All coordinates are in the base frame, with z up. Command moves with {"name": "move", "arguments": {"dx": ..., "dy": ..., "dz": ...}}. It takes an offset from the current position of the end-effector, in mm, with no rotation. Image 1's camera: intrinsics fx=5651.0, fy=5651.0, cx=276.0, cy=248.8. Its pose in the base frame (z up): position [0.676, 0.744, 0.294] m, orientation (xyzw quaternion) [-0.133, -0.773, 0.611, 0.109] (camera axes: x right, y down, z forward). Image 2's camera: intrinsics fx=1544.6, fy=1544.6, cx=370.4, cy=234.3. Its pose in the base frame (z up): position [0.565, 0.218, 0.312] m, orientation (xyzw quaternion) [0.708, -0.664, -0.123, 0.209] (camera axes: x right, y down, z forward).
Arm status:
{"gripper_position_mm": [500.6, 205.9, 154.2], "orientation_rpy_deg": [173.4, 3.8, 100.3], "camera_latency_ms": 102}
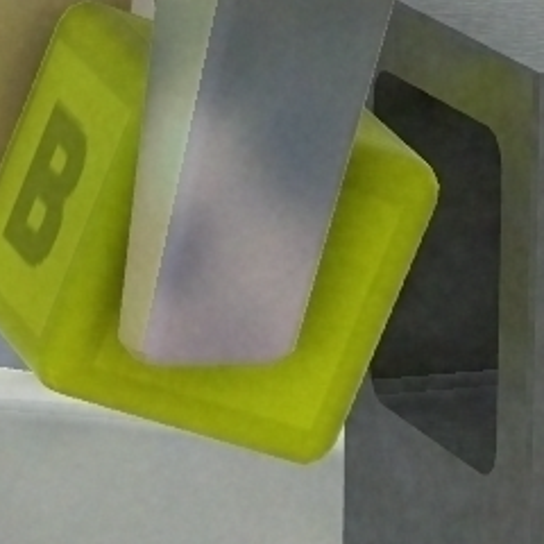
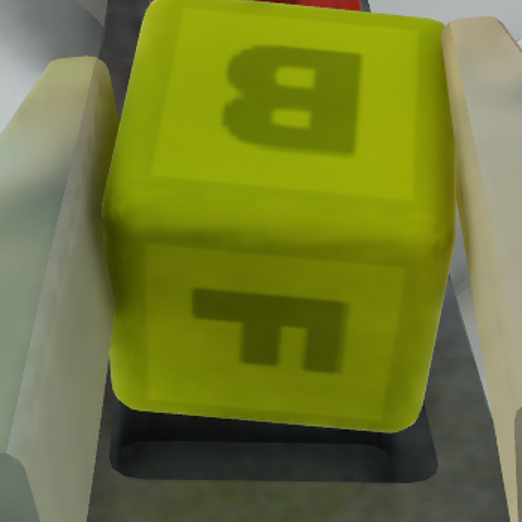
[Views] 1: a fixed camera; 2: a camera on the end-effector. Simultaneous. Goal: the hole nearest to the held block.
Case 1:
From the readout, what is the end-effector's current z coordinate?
154.2 mm

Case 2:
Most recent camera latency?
102 ms

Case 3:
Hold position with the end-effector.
{"name": "move", "arguments": {"dx": 0.0, "dy": 0.0, "dz": 0.0}}

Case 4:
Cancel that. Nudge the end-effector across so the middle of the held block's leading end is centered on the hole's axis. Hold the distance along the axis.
{"name": "move", "arguments": {"dx": 0.0, "dy": 0.1, "dz": -0.1}}
